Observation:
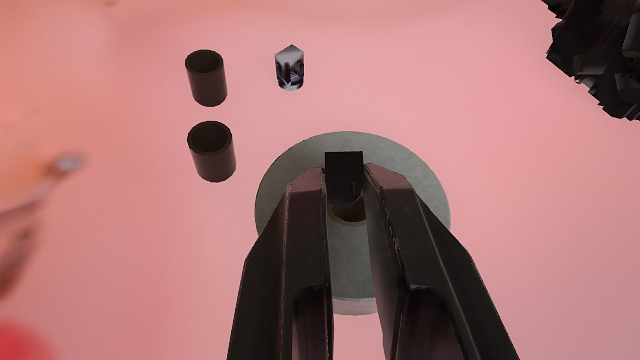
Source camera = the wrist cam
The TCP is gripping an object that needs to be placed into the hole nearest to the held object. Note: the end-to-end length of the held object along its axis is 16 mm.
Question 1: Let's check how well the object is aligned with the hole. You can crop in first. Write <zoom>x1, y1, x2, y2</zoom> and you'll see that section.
<zoom>270, 120, 410, 260</zoom>
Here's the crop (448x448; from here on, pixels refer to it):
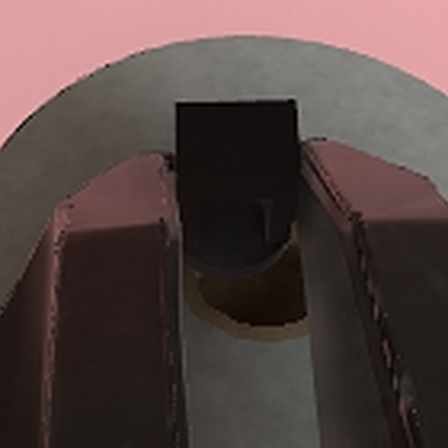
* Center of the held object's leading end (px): [229, 225]
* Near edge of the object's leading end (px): [220, 282]
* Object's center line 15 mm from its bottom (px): [237, 143]
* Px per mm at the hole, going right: 10.2
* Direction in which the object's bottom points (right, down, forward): [0.01, 0.47, 0.88]
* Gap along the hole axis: 9 mm
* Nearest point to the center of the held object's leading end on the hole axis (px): [271, 215]
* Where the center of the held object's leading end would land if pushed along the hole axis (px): [223, 275]
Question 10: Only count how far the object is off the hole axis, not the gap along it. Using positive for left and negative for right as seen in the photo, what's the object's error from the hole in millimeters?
+4 mm
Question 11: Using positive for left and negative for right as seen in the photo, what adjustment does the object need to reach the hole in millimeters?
-4 mm
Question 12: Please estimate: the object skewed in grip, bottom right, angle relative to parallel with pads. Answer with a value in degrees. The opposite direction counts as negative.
0
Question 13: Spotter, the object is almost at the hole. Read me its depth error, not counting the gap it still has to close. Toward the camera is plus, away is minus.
+2 mm
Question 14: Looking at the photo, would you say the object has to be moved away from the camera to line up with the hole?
Yes
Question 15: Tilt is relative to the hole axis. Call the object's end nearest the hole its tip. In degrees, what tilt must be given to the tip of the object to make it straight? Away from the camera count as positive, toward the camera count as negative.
-7°
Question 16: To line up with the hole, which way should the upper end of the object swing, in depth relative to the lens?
Away from the lens
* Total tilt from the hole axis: 7°
